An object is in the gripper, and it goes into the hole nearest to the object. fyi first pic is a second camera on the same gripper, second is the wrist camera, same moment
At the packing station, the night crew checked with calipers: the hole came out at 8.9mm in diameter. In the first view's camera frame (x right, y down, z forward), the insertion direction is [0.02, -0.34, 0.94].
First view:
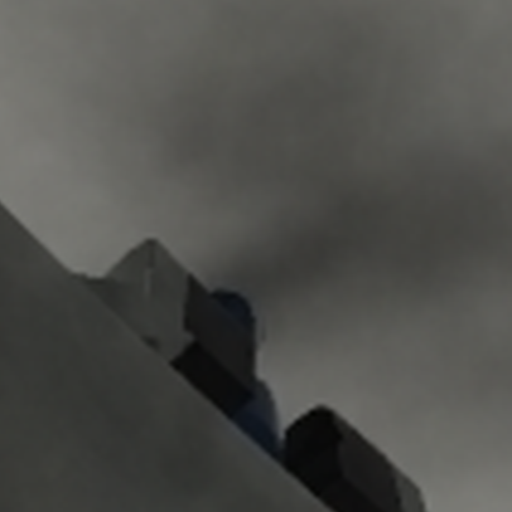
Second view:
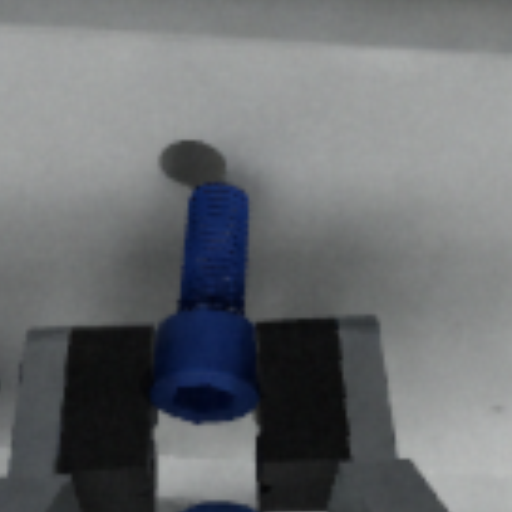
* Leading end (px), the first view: [220, 319]
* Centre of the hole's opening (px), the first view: [228, 335]
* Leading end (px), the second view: [219, 198]
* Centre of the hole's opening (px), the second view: [192, 164]
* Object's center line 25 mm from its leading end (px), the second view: [205, 371]
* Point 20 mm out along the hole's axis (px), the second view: [174, 286]
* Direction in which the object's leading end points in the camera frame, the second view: [0.01, -0.70, 0.72]
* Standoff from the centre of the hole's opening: 3.5 mm
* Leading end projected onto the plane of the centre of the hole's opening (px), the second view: [221, 179]
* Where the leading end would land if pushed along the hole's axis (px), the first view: [221, 303]
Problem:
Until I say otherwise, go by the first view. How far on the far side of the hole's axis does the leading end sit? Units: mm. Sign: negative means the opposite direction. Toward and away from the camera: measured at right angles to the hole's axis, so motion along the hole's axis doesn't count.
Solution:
-4.8
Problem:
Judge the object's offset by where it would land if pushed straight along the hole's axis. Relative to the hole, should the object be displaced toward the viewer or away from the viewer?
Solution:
Away from the viewer
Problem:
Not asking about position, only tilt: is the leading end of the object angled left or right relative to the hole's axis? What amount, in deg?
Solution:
Left, 2°
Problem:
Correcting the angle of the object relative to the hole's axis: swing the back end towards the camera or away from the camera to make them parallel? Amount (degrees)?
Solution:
Away, 4°
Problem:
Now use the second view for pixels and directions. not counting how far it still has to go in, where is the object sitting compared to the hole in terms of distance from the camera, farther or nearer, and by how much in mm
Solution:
farther, 2.4 mm
